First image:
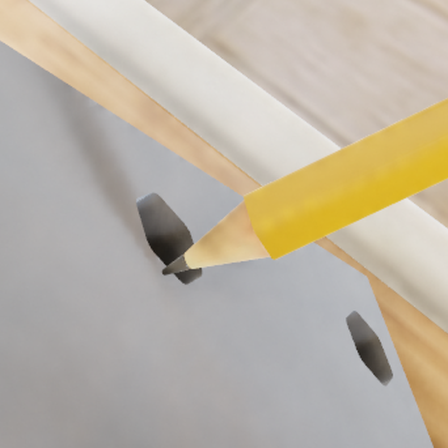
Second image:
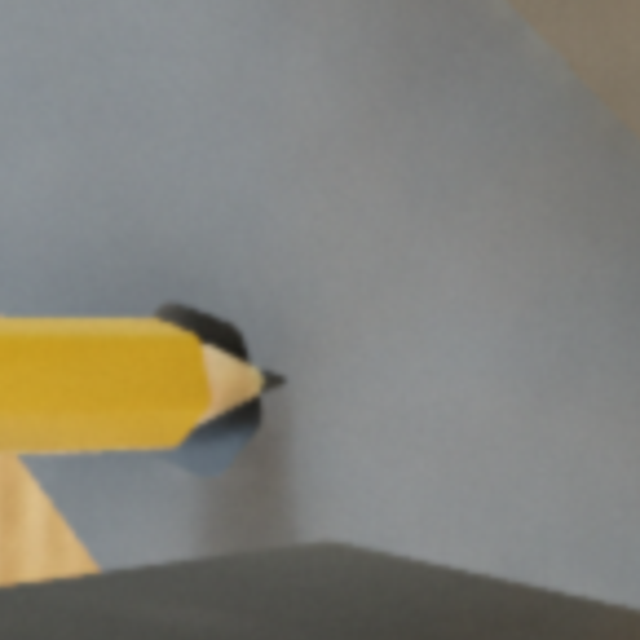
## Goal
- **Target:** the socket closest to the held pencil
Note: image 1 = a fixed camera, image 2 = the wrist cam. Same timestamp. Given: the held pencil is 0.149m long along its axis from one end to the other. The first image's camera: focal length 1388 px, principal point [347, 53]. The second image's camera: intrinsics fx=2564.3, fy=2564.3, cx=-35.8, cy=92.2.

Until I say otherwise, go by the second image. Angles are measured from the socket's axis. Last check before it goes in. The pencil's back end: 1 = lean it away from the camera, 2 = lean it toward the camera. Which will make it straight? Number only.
2

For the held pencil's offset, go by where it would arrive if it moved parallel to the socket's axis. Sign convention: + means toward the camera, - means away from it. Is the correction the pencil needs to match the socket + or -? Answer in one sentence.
The correction is -.

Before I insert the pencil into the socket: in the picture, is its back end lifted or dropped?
Lifted
